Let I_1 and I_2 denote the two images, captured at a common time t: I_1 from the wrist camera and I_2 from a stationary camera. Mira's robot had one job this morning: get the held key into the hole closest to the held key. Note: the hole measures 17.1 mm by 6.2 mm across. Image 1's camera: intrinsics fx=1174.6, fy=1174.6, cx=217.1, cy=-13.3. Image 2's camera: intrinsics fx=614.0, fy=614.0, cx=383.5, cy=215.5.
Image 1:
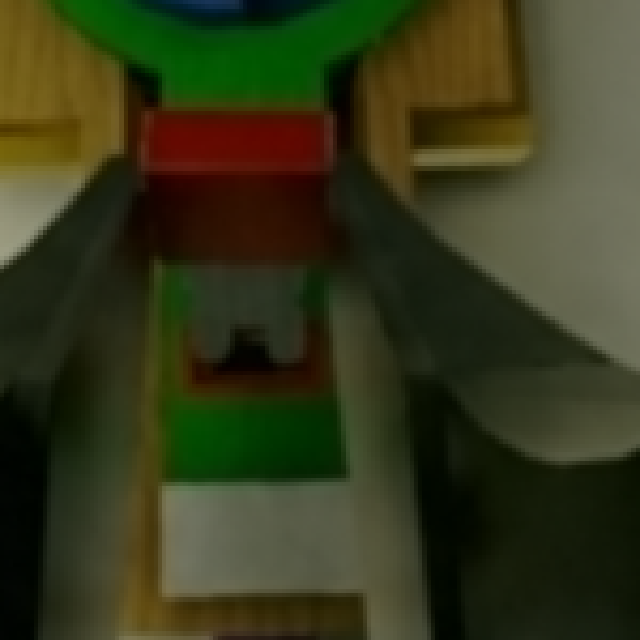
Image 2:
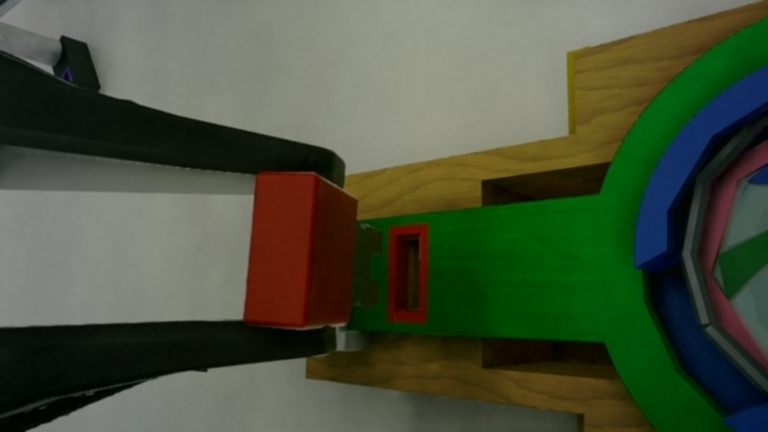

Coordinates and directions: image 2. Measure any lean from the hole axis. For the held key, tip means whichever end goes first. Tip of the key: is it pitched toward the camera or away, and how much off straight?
Away, 27°
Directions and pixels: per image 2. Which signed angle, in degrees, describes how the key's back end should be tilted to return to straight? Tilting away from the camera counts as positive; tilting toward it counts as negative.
+27°
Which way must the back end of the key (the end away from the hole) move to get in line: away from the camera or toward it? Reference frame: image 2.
Away from the camera
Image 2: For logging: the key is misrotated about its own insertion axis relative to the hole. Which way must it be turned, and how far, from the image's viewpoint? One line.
counterclockwise 3 degrees
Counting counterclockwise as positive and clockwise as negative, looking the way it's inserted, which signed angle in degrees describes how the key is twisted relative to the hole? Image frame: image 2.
-3°
